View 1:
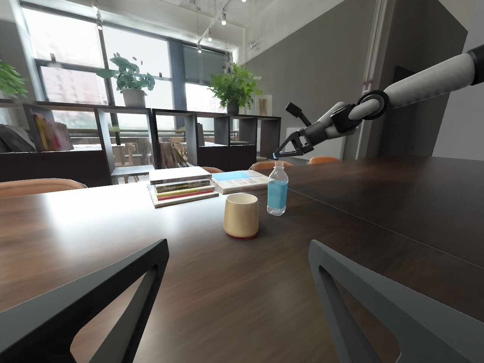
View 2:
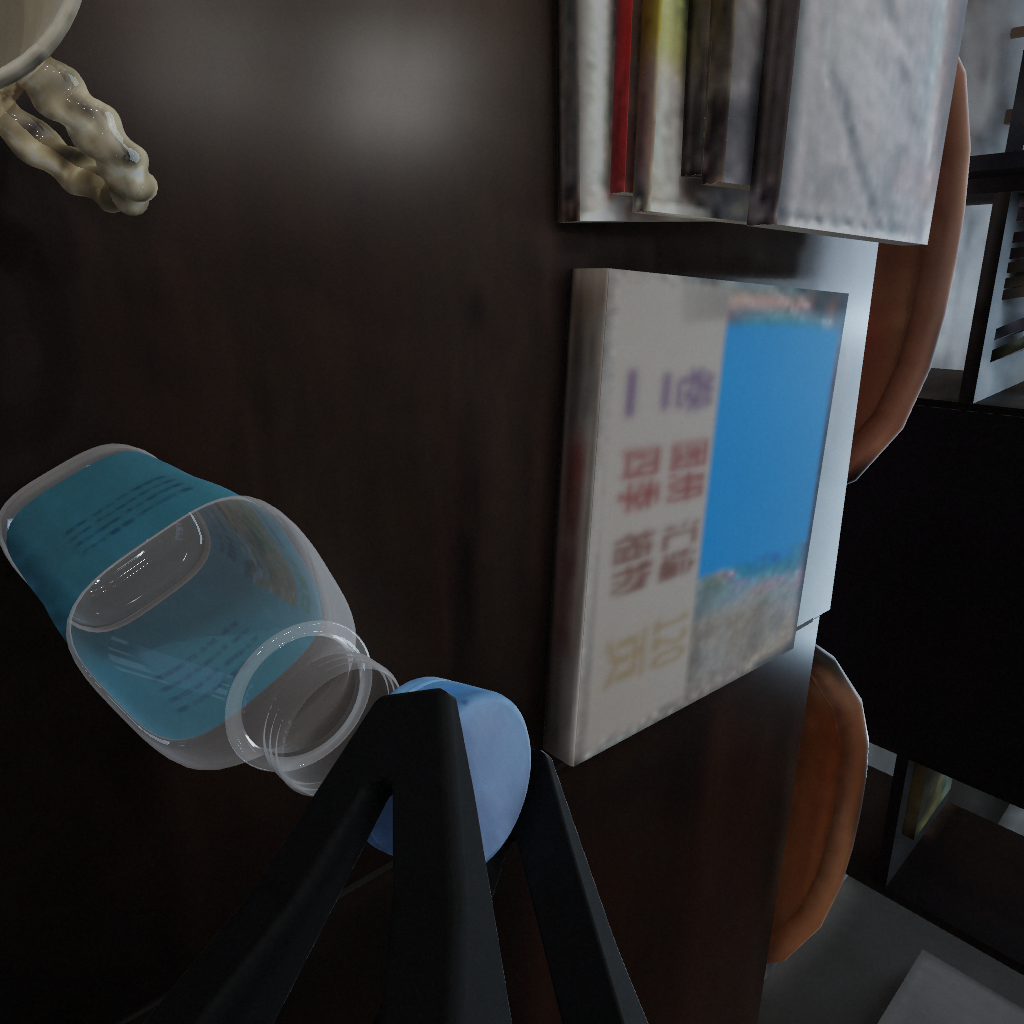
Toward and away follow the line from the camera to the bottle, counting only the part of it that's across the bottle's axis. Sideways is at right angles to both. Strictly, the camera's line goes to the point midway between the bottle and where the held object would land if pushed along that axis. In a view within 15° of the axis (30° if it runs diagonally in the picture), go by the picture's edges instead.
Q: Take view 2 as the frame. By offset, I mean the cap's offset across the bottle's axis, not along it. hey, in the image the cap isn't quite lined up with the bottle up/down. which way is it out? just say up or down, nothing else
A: up
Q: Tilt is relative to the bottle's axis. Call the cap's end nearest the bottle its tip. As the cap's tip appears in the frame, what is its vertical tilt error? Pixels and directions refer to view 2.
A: Tip tilted down
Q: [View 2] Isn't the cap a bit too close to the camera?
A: No
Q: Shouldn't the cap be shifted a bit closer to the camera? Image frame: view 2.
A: Yes
